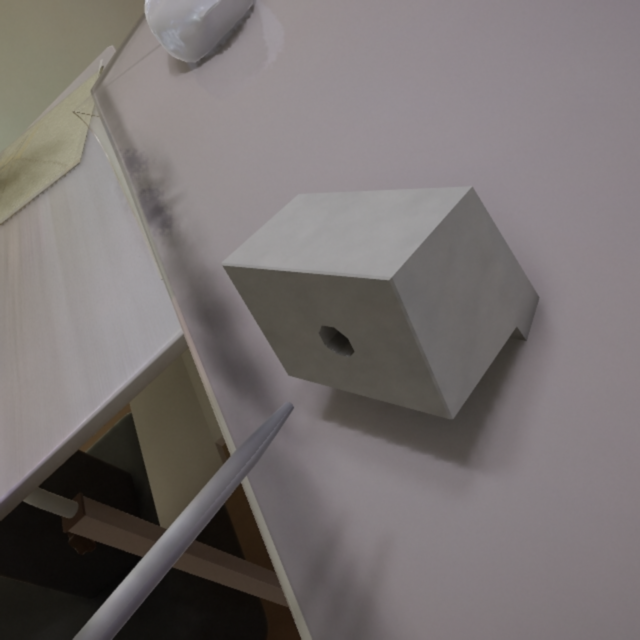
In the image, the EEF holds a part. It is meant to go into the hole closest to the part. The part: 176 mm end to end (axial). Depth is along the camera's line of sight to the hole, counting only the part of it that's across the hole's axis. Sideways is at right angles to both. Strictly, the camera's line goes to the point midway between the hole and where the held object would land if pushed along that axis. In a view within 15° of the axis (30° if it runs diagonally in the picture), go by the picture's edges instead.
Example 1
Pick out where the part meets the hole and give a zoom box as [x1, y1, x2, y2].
[220, 320, 440, 540]
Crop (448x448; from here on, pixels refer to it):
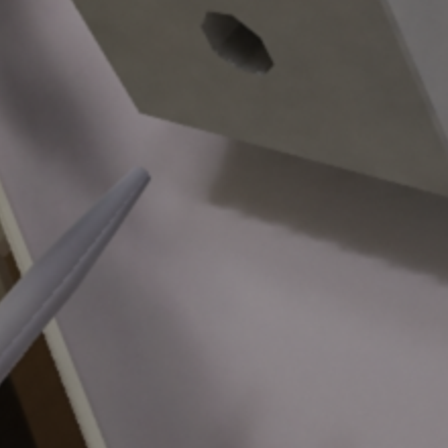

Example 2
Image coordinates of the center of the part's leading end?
[144, 172]

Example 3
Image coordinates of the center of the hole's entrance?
[236, 45]

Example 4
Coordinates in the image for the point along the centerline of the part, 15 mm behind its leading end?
[71, 260]

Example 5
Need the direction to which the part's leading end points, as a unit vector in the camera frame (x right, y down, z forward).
[0.56, -0.64, 0.53]

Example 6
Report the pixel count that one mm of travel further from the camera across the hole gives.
3.4

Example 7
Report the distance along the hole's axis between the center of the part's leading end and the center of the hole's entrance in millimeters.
25.0 mm

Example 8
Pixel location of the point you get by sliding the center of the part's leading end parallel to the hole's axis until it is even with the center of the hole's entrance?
[257, 41]

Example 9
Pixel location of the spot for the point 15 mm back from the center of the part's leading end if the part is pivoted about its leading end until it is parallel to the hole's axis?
[67, 259]

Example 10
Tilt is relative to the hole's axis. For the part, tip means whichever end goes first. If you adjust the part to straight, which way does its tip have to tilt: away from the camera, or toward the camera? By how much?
Toward the camera, 3 degrees

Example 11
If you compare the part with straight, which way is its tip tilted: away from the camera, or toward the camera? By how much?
Away from the camera, 3 degrees

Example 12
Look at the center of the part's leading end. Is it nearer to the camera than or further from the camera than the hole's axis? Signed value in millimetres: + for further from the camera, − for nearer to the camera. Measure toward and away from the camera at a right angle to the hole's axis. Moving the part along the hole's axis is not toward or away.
-4.7

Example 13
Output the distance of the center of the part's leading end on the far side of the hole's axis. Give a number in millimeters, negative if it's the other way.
-4.7

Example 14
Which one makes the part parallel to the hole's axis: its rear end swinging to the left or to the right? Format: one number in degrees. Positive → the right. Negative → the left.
-1
